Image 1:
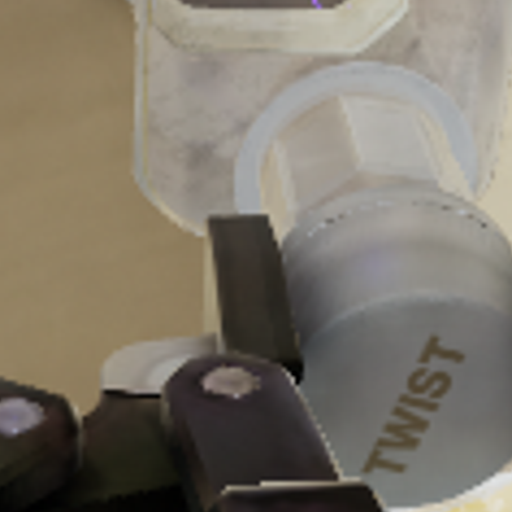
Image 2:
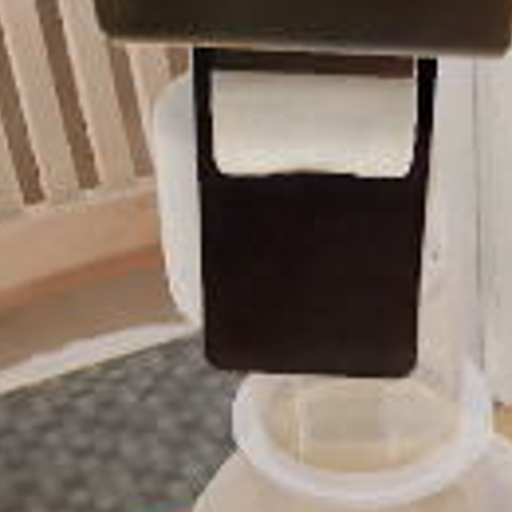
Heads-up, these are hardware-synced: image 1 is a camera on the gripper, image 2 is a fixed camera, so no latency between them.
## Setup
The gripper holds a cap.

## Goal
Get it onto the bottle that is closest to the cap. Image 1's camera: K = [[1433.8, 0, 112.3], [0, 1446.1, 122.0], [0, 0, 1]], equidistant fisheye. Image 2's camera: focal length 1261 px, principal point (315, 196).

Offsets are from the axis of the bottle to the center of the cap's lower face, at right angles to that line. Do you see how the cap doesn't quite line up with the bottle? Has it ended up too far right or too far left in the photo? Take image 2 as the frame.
It's ended up too far left.
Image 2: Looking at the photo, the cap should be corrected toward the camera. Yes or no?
No
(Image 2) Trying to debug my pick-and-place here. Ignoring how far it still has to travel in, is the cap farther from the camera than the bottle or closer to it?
Closer
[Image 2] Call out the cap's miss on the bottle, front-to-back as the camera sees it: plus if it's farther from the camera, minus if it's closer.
-1.1 mm
